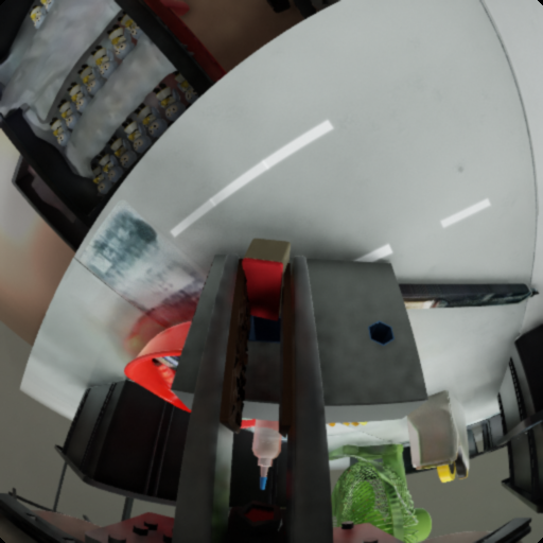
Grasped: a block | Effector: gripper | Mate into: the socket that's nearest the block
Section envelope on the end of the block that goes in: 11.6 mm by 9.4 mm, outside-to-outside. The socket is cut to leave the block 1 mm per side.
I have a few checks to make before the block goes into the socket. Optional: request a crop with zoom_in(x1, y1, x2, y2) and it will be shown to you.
zoom_in(160, 190, 370, 400)
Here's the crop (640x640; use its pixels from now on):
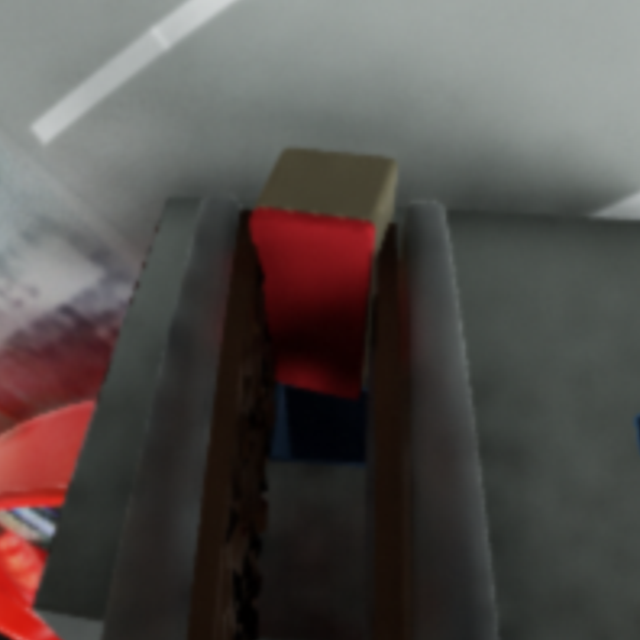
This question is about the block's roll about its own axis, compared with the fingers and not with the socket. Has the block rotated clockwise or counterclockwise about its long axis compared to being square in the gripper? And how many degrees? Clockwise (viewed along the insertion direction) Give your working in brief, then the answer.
Across its leading end, its midline runs from [285, 350] to [368, 372]
Square in the fingers, that would run from [283, 360] to [370, 362]
So it's rolled about 15° clockwise
Final answer: clockwise, 15°
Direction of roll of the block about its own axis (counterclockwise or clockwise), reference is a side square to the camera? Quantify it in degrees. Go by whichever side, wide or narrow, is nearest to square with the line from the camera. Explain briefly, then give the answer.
Across its leading end, its midline runs from [285, 350] to [368, 372]
Square to the camera, that would run from [282, 363] to [370, 360]
So it's rolled about 19° clockwise
Final answer: clockwise, 19°
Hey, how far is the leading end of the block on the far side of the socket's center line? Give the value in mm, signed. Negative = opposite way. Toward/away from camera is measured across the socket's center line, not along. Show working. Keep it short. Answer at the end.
Leading end at [326, 361], socket at [327, 423]
Gap along the axis ≈ 9.1 mm
Pushed straight in, it lands at [328, 403]
Its miss has a component of 20.5 px away from the camera
Scale that way ≈ 6.1 px/mm
Offset = 20.5 / 6.1 = 3.4 mm
Final answer: 3.4
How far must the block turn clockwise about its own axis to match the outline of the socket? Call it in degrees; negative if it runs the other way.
-12
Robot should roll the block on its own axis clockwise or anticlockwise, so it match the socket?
anticlockwise
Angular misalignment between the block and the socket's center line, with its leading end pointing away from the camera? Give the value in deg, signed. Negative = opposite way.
9
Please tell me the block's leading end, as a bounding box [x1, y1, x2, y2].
[273, 321, 378, 405]
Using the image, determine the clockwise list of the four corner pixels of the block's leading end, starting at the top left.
[296, 321], [378, 342], [358, 405], [273, 381]
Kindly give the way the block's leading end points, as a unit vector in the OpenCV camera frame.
[0.01, 0.61, 0.80]
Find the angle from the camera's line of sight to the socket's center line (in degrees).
34°
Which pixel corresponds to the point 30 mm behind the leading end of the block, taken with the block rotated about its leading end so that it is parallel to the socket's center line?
[319, 174]
